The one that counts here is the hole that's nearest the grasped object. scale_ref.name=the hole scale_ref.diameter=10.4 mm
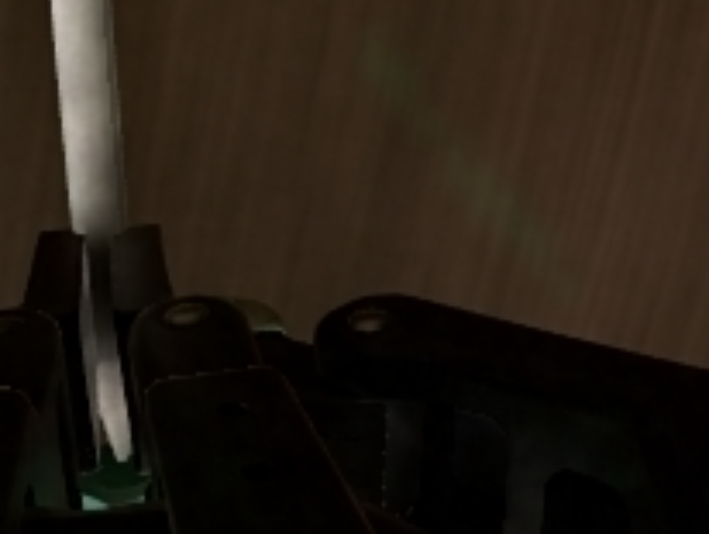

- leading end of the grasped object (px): (122, 457)
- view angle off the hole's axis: 57 deg

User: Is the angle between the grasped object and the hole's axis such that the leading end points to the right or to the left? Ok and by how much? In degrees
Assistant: 0 deg

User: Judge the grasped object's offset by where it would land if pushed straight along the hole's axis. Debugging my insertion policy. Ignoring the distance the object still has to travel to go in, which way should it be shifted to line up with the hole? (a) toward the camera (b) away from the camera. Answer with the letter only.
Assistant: a

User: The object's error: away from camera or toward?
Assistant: Away from the camera.
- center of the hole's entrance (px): (120, 470)
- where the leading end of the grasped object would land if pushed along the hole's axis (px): (123, 463)
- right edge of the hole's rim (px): (154, 467)

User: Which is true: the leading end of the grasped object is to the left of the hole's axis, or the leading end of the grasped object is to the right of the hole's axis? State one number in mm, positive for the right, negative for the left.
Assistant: 0.5
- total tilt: 2 deg
